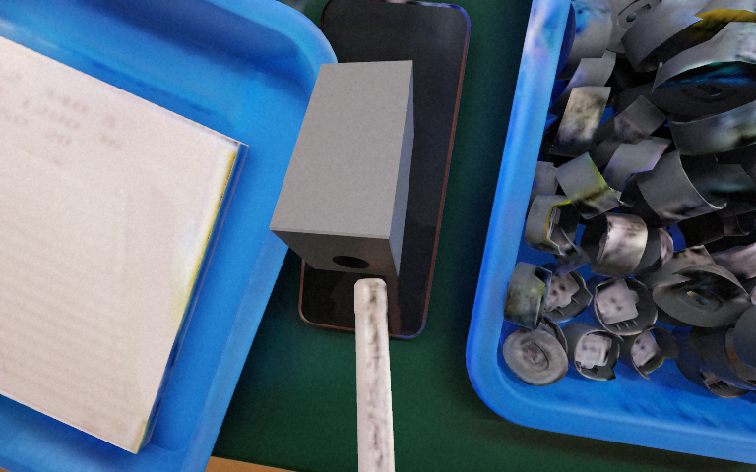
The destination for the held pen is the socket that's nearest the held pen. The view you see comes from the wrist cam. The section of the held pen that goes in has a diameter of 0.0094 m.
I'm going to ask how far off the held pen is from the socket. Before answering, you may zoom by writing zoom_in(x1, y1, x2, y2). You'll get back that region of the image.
zoom_in(260, 230, 470, 440)
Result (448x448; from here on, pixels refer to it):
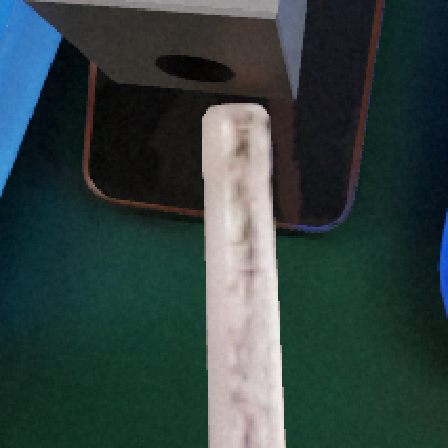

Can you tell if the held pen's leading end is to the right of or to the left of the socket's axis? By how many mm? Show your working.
Leading end at [235, 106], socket at [194, 69]
Gap along the axis ≈ 3.9 mm
Pushed straight in, it lands at [239, 78]
Its miss has a component of 46.0 px right
Scale that way ≈ 7.43 px/mm
Offset = 46.0 / 7.43 = 6.2 mm
Answer: 6.2 mm right

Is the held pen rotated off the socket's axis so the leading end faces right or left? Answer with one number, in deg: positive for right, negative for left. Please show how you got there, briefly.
Leading end at [235, 106]
30 mm back along its center line: [243, 359]
If it were straight, that would be at [196, 364]
The difference has a component of 47.7 px right
At about 8.57 px/mm, that's 47.7 / 8.57 = 5.6 mm
Its tail end leans asin(5.6 / 30) = 11° that way, so its leading end points left
Answer: -11

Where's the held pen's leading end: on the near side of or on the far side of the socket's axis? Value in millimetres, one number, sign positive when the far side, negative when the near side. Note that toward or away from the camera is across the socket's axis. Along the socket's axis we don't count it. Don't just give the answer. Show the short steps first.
Leading end at [235, 106], socket at [194, 69]
Gap along the axis ≈ 3.9 mm
Pushed straight in, it lands at [239, 78]
Its miss has a component of 2.1 px to the far side
Scale that way ≈ 2.13 px/mm
Offset = 2.1 / 2.13 = 1.0 mm
Answer: 1.0

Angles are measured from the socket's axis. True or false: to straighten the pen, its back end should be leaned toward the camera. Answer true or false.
true

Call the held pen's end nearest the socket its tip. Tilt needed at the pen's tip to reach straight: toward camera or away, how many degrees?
Away, 6°
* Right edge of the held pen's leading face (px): [269, 105]
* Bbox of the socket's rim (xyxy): [154, 54, 235, 82]
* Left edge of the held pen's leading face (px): [201, 107]
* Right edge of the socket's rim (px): [235, 76]
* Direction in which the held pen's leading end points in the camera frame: [-0.04, -0.96, 0.27]
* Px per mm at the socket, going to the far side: 2.2
